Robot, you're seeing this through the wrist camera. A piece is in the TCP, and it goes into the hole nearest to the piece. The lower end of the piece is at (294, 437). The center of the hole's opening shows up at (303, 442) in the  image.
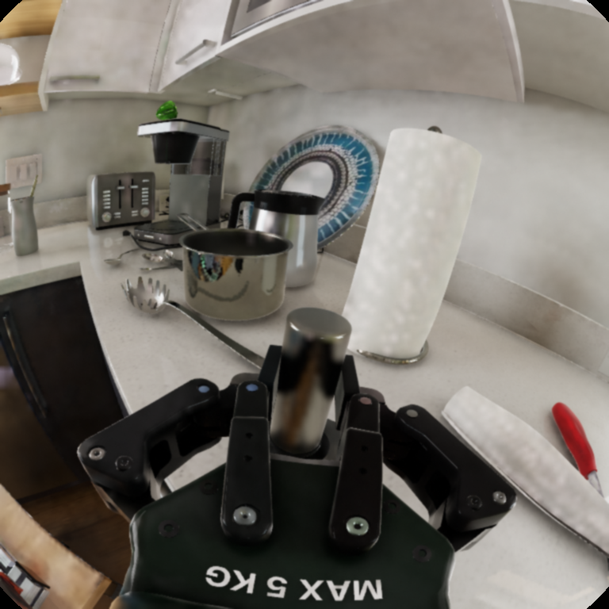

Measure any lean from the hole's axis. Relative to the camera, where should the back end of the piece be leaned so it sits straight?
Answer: Toward the camera
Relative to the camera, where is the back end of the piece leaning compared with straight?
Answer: Away from the camera
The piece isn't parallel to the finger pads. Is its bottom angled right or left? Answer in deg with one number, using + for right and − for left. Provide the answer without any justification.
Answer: -2.7
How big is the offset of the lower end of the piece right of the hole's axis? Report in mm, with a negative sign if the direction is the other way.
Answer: -5.8
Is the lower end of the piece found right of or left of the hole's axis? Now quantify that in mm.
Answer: left, 5.8 mm
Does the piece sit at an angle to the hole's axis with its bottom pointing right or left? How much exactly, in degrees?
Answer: left, 0.8°
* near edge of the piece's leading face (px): (290, 457)
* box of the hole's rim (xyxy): [276, 423, 329, 464]
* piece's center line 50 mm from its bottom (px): (308, 374)
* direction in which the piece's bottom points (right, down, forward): [-0.16, 0.92, 0.36]
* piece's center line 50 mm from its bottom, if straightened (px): (306, 377)
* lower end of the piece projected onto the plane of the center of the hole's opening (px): (294, 441)
